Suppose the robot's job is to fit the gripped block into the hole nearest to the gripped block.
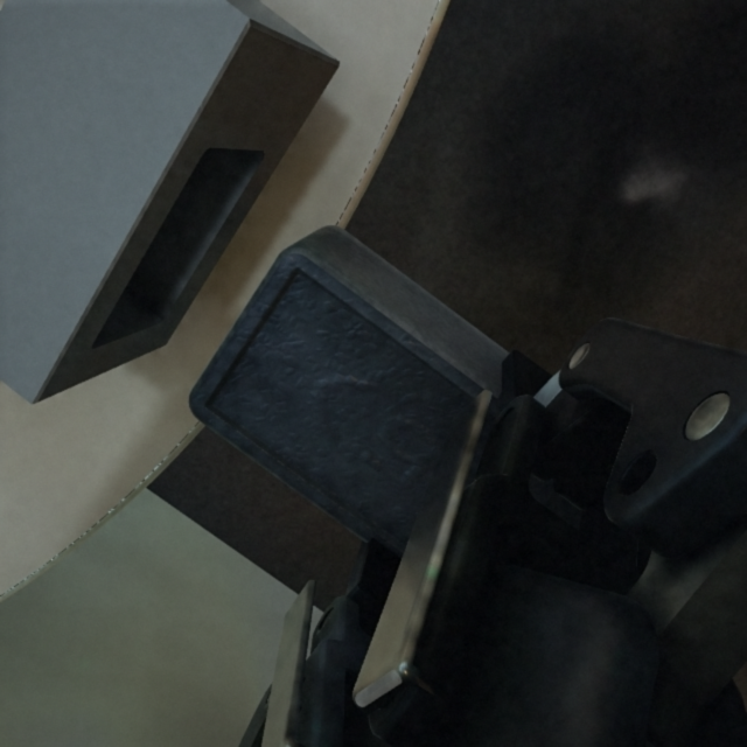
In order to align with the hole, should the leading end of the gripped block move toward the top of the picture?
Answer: Yes

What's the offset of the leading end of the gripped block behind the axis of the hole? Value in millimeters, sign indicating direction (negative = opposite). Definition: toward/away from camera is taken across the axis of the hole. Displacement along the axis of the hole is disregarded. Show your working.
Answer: Leading end at (254, 309), hole at (181, 246)
Gap along the axis ≈ 20.8 mm
Pushed straight in, it lands at (186, 256)
Its miss has a component of 9.5 px away from the viewer
Scale that way ≈ 1.36 px/mm
Offset = 9.5 / 1.36 = 7.0 mm
Answer: 7.0

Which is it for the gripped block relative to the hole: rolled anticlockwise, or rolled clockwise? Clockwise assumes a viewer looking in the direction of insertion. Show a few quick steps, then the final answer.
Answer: Across its leading end, its midline runs from (208, 380) to (306, 230)
Matched to the hole, that would run from (206, 382) to (307, 229)
So it's rolled about 3° anticlockwise
Answer: Anticlockwise

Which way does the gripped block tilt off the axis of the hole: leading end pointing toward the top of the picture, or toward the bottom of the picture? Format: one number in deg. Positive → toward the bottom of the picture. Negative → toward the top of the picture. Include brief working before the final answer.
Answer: Leading end at (254, 309)
50 mm back along its center line: (422, 433)
If it were straight, that would be at (420, 437)
The difference has a component of 3.8 px toward the top of the picture
At about 4.19 px/mm, that's 3.8 / 4.19 = 0.9 mm
Its rear end leans asin(0.9 / 50) = 1° that way, so its leading end points toward the bottom of the picture
Answer: 1

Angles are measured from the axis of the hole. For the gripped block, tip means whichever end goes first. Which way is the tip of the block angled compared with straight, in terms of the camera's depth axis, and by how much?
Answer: Toward the camera, 4°
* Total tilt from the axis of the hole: 4°
